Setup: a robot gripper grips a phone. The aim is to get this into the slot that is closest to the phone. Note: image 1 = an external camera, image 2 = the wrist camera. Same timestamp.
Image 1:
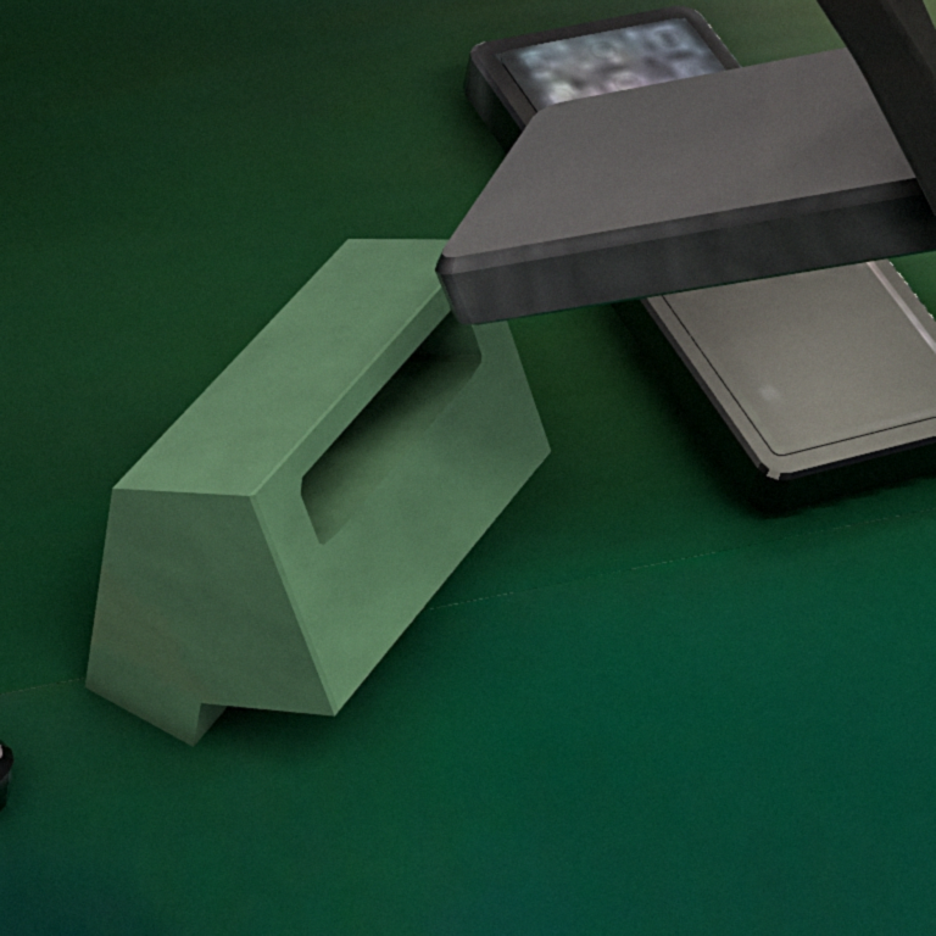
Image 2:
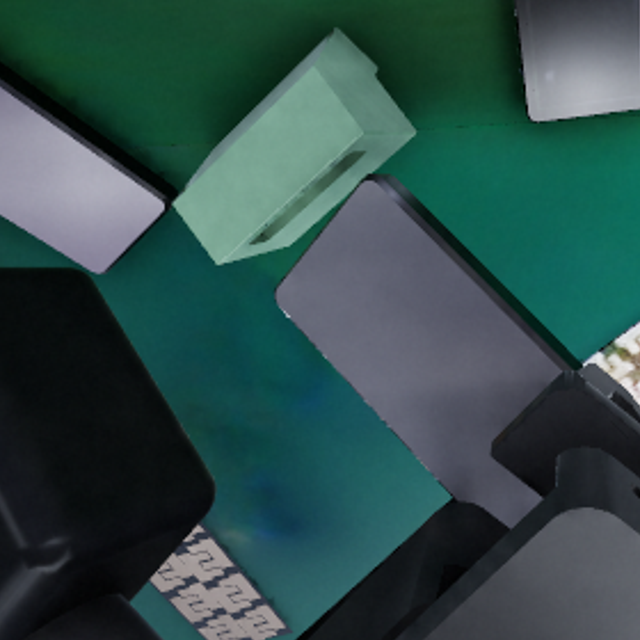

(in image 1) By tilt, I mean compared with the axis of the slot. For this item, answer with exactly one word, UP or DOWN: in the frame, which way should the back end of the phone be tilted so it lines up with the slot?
DOWN
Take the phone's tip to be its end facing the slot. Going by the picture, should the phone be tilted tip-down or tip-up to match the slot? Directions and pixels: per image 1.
tip-up
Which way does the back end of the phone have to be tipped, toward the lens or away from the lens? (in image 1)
Toward the lens
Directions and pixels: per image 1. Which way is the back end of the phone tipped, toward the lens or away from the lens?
Away from the lens
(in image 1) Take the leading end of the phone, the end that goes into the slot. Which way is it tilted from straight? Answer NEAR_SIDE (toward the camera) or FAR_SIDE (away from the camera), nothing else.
NEAR_SIDE
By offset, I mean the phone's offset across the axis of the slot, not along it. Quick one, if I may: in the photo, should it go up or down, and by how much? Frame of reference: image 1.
Down, 33.1 mm
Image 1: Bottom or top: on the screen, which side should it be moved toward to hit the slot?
bottom
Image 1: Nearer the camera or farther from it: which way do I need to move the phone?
Farther from it.
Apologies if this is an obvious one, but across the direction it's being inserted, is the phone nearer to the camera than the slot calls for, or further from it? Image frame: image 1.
nearer
